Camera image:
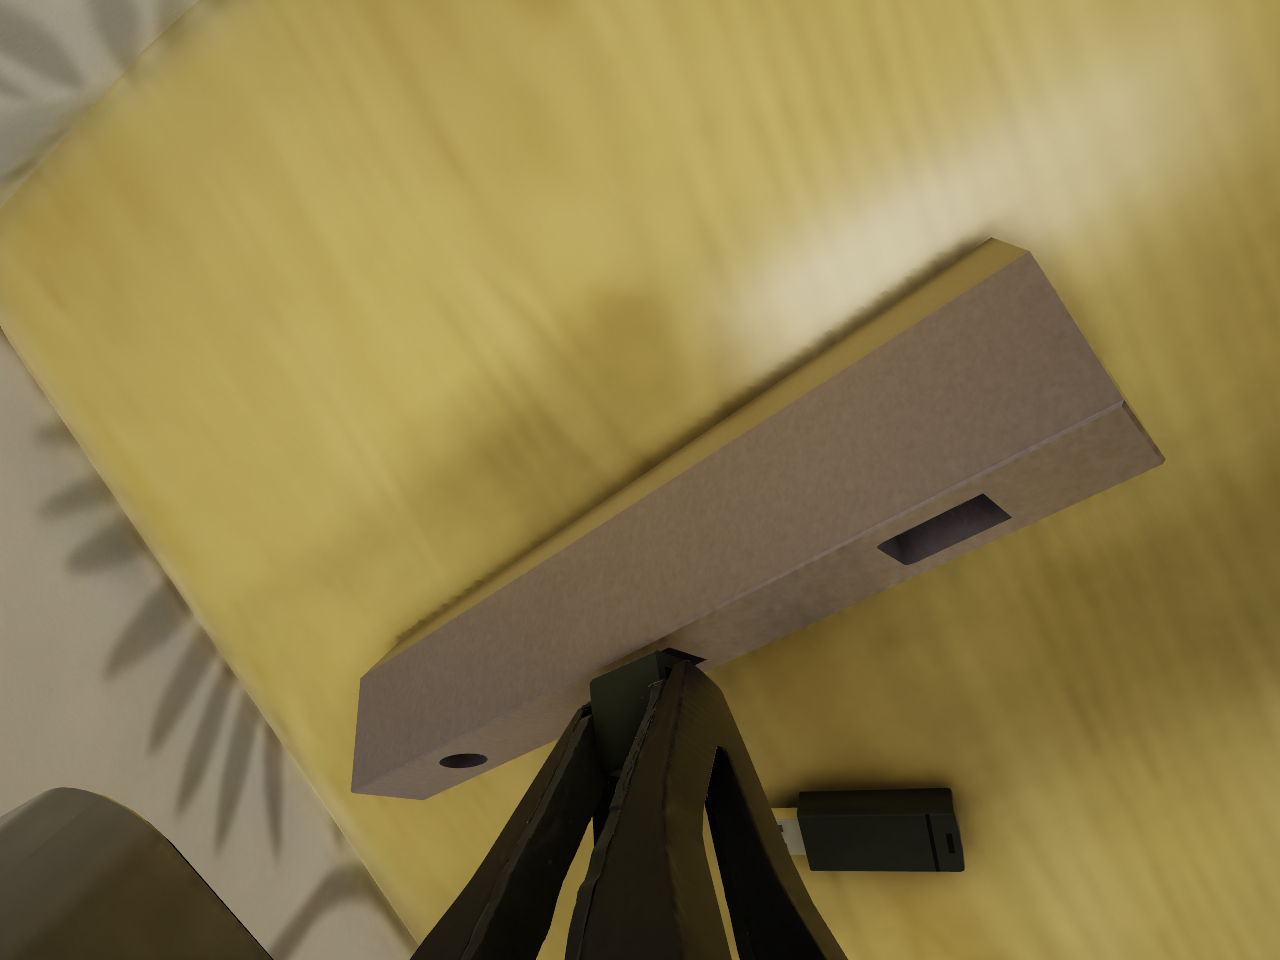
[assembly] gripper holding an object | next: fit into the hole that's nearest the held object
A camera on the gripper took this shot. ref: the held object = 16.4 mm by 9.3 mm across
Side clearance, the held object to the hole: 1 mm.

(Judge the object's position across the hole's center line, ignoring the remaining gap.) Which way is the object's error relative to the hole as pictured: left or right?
Left
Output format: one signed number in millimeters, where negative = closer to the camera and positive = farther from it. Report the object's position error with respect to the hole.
-9.8
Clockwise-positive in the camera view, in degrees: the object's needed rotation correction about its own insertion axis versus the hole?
-5°
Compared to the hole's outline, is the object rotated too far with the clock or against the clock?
with
